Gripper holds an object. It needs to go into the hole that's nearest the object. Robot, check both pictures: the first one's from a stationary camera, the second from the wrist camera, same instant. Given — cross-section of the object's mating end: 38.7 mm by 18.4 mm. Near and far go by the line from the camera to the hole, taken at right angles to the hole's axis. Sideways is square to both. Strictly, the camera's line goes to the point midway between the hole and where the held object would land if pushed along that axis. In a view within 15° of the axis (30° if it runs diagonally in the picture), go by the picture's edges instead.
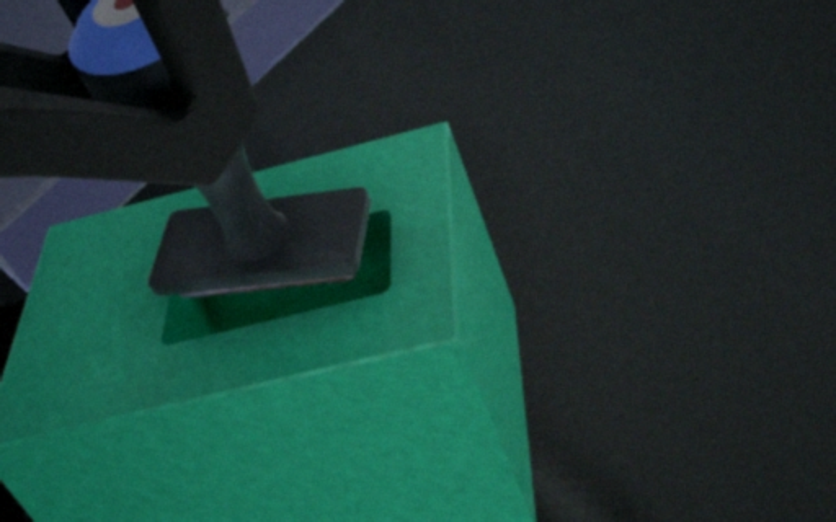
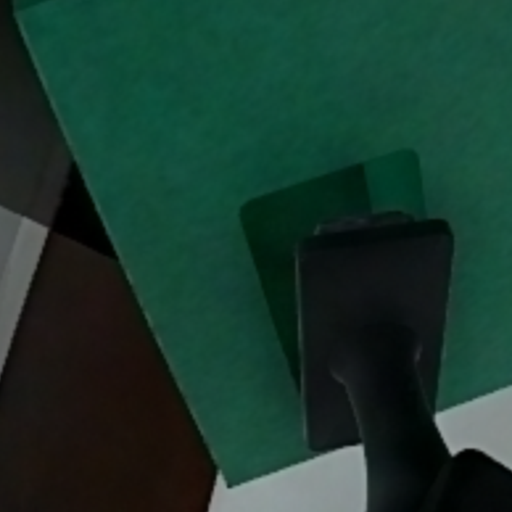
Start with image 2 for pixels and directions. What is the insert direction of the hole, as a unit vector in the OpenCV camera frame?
[-0.32, -0.69, 0.65]

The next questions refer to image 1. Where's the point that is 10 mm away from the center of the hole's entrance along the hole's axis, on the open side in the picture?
(256, 235)

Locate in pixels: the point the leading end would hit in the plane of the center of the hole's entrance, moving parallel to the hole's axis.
(278, 275)

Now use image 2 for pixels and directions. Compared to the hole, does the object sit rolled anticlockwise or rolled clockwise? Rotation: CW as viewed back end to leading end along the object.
Clockwise

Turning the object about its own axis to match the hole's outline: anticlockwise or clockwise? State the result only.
Anticlockwise

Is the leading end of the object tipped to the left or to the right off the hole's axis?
Right

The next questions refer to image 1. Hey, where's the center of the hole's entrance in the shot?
(277, 276)

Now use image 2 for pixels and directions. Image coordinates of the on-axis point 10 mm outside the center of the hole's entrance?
(379, 348)

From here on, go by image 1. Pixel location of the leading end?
(273, 266)

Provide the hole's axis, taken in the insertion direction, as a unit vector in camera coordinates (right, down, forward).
[0.30, 0.72, 0.63]

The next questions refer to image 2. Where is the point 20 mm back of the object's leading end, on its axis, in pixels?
(396, 427)

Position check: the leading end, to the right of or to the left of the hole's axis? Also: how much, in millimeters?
0.0 mm

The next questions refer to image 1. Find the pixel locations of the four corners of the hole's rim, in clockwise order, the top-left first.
(175, 262), (391, 208), (390, 291), (159, 347)

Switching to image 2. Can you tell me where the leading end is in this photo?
(360, 308)

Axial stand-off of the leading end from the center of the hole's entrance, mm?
2.3 mm

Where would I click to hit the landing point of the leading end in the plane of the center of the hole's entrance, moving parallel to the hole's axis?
(355, 296)

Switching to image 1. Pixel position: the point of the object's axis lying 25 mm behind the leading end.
(219, 169)

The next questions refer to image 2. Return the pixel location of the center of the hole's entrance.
(354, 295)

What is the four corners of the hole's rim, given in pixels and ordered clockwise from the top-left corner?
(235, 204), (416, 144), (446, 366), (305, 417)
